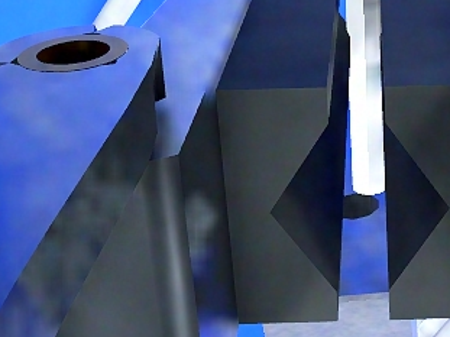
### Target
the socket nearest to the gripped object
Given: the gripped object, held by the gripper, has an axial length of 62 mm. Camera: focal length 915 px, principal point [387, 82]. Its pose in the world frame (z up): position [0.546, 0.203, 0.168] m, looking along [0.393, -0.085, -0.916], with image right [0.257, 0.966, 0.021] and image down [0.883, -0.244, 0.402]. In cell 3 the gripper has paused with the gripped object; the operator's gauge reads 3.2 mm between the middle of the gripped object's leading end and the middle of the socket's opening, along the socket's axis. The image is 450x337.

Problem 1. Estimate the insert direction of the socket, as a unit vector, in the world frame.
[0.99, -0.17, 0.00]
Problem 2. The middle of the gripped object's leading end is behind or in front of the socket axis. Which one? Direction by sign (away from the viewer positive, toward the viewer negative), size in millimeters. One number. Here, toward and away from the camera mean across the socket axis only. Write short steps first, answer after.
Leading end at [369, 186], socket at [354, 206]
Gap along the axis ≈ 3.2 mm
Pushed straight in, it lands at [371, 205]
Its miss has a component of 1.8 px toward the viewer
Scale that way ≈ 3.59 px/mm
Offset = 1.8 / 3.59 = 0.5 mm
Answer: -0.5
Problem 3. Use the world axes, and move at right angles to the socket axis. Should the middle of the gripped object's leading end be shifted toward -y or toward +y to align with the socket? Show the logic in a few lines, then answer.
Move to the right ≈ -2.5 mm, along [0.17, 0.98, -0.07]
Move away from the viewer ≈ 0.5 mm, along [-0.01, -0.07, -1.00]
y: -2.5 × 0.98 + 0.5 × -0.07 = -2.5 mm
Answer: -y
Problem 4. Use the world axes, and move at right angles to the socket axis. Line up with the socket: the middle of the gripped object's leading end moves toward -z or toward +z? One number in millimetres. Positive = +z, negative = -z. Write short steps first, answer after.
Move to the right ≈ -2.5 mm, along [0.17, 0.98, -0.07]
Move away from the viewer ≈ 0.5 mm, along [-0.01, -0.07, -1.00]
z: -2.5 × -0.07 + 0.5 × -1.0 = -0.3 mm
Answer: -0.3
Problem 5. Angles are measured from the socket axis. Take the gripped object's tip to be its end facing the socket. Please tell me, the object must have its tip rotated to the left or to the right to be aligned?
To the right.
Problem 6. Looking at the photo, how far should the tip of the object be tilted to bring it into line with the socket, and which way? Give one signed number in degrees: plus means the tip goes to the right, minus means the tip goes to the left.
4°
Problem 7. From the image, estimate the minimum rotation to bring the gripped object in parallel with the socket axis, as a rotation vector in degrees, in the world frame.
[0, 2, 4]
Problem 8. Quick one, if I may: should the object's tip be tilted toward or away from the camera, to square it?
Away
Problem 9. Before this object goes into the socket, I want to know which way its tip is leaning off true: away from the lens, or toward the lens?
Toward the lens
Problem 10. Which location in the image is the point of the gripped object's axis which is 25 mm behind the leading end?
[363, 20]
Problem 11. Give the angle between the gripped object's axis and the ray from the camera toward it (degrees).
62 deg
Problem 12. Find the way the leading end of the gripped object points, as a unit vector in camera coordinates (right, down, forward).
[0.02, 0.93, 0.37]
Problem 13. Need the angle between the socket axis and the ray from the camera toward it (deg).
59 deg
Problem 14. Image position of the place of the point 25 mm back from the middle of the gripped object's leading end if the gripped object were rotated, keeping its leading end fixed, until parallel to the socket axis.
[350, 23]
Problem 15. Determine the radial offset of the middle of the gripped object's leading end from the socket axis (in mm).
2.6 mm
